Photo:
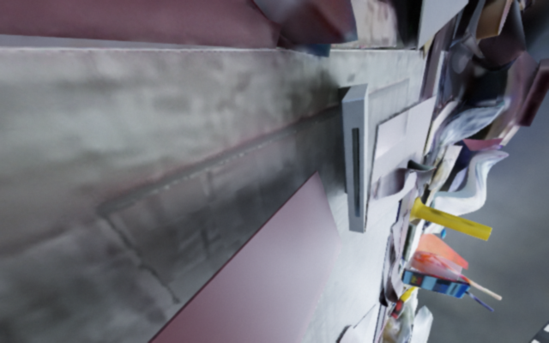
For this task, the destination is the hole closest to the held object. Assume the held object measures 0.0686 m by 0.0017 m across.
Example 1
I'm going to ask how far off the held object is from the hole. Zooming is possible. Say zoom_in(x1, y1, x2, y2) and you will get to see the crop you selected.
zoom_in(130, 33, 440, 343)
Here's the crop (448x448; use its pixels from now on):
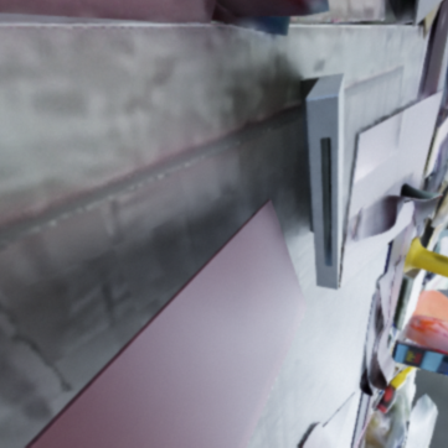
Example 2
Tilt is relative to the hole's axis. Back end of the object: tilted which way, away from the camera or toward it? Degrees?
Toward the camera, 4°
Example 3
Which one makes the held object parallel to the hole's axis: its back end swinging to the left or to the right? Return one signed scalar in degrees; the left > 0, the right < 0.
-10
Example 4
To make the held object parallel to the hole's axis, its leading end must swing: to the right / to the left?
left
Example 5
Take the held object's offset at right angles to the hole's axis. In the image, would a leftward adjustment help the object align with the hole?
No
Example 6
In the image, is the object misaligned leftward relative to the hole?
Yes
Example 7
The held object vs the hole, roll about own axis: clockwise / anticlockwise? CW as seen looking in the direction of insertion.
anticlockwise
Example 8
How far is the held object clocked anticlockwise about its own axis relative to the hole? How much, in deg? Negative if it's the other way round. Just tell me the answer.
13
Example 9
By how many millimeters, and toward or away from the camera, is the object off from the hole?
29 mm away from the camera.
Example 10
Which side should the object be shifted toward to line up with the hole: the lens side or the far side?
the lens side
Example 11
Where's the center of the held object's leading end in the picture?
[289, 256]
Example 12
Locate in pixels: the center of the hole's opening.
[327, 211]
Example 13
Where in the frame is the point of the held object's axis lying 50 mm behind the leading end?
[242, 331]
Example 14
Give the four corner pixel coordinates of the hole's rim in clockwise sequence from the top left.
[320, 138], [330, 137], [332, 266], [324, 265]
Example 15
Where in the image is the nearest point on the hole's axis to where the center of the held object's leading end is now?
[325, 219]
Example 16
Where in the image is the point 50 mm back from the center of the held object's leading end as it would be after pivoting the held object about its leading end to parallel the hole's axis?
[262, 347]
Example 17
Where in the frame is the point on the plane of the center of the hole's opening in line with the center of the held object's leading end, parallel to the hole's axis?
[291, 247]
